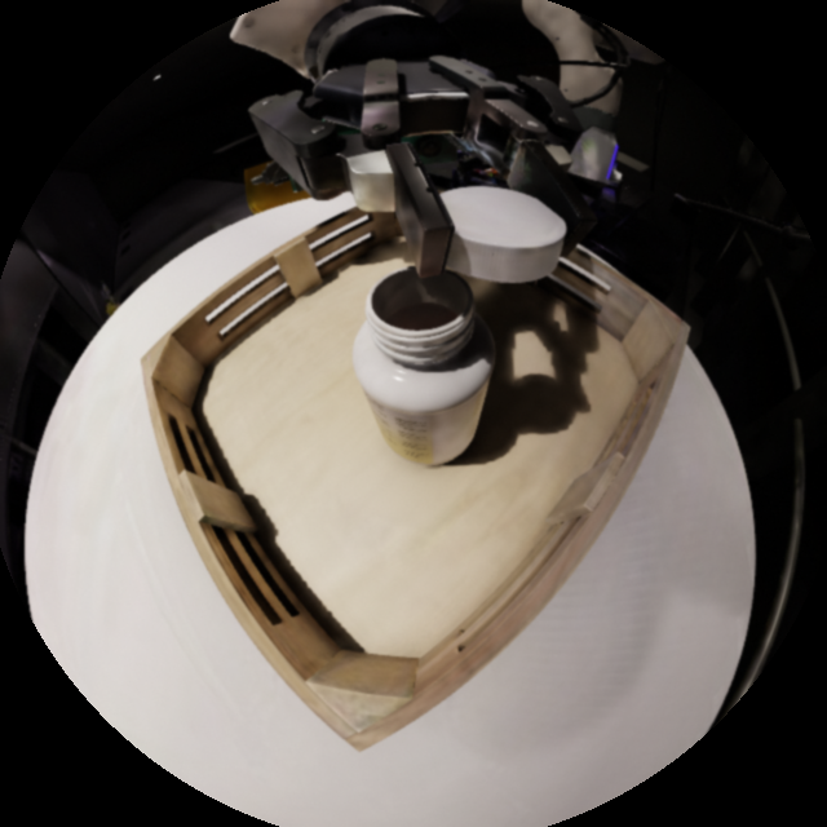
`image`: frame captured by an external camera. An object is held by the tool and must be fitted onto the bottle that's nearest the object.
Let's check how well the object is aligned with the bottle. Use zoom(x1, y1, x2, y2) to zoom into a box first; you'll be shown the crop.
zoom(340, 120, 740, 520)
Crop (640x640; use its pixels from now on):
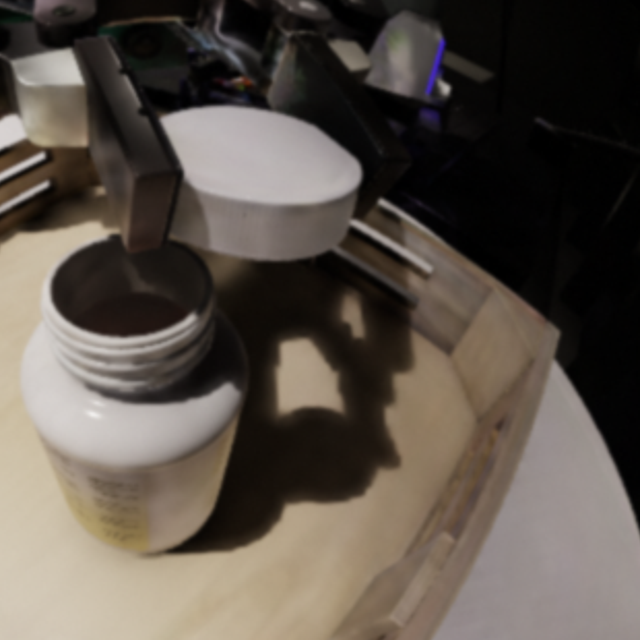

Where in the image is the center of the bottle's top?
(127, 280)

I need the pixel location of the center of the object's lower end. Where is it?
(246, 196)

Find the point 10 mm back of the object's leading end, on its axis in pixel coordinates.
(251, 151)

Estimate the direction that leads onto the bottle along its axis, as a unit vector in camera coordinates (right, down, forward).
[0.07, 0.45, 0.89]

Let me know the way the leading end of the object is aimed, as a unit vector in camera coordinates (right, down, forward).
[0.08, 0.43, 0.90]

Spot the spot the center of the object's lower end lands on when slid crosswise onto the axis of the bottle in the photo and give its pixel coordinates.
(122, 214)

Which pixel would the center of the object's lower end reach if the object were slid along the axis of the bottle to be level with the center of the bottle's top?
(237, 260)

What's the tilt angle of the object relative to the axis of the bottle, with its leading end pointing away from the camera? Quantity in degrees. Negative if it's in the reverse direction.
1

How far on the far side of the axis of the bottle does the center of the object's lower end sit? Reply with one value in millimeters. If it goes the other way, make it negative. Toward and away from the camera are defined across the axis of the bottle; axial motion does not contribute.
9

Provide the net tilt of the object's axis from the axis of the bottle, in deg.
1
